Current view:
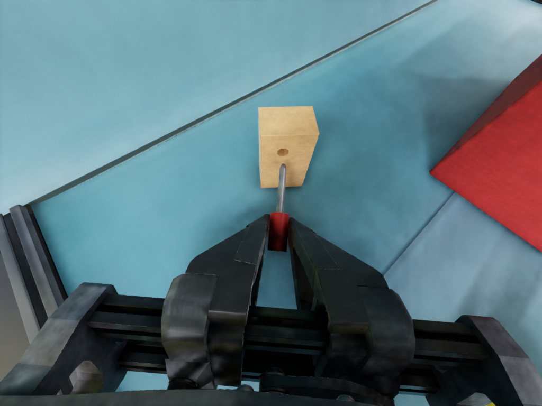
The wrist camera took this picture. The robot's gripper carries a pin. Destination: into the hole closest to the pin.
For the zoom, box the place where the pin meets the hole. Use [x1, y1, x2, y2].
[230, 110, 330, 210]
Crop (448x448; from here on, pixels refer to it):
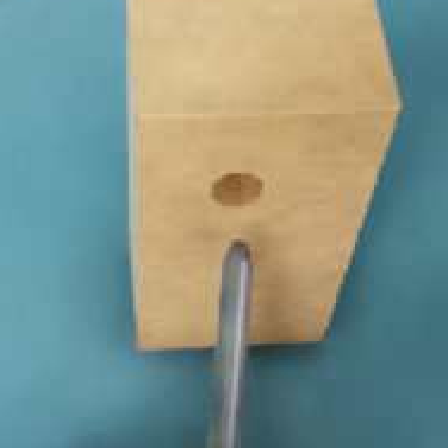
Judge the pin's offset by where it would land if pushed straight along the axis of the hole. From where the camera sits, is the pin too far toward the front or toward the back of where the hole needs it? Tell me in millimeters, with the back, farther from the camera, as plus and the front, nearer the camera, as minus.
+4.8 mm
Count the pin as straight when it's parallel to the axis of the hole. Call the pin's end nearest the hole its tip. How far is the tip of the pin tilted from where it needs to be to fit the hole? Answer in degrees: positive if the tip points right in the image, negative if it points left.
+11°
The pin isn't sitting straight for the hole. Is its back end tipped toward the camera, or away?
Away
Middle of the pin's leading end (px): (239, 242)
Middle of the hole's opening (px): (236, 189)
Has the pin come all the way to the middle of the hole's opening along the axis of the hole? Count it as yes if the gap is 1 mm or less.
No
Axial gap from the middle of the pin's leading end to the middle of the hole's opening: 7.1 mm
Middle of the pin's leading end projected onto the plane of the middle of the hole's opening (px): (234, 208)
